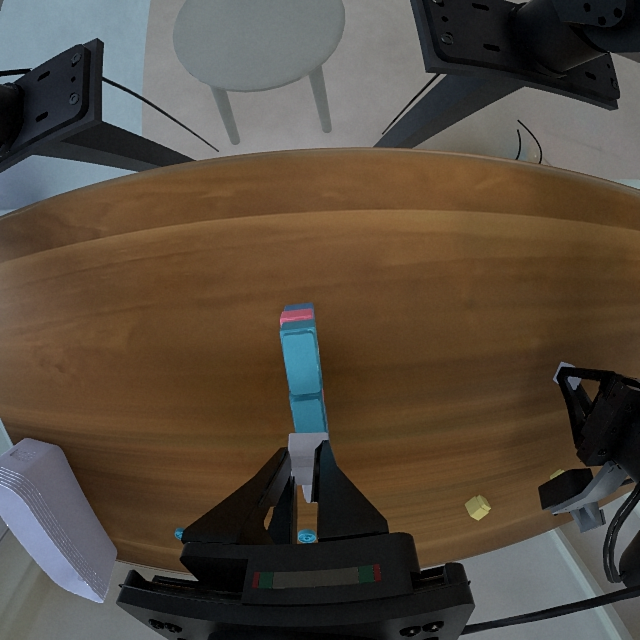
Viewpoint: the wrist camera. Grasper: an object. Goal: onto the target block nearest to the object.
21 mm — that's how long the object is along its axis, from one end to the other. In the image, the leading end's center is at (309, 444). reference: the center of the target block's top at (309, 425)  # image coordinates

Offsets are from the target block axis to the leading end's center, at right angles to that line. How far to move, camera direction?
8 mm away from the camera.

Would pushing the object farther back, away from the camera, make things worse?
No

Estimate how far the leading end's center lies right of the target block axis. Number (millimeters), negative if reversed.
0

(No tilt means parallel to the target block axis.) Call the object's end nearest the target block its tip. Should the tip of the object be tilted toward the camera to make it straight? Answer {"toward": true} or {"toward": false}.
{"toward": false}

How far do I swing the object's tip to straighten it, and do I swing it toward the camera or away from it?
12°, away from the camera

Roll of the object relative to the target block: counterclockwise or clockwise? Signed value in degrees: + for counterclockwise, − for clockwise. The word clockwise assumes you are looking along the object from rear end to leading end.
-4

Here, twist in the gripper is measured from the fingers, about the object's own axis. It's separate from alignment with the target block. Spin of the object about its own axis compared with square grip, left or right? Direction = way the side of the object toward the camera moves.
right
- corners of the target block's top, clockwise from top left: (290, 402), (320, 399), (326, 447), (299, 450)
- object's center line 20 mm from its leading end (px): (309, 475)
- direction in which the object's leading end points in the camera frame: [-0.02, -0.50, 0.86]
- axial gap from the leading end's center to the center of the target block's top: 28 mm
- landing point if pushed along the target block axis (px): (309, 415)
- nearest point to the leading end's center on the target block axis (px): (309, 455)
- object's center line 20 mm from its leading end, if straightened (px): (309, 469)
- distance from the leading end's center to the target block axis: 8 mm
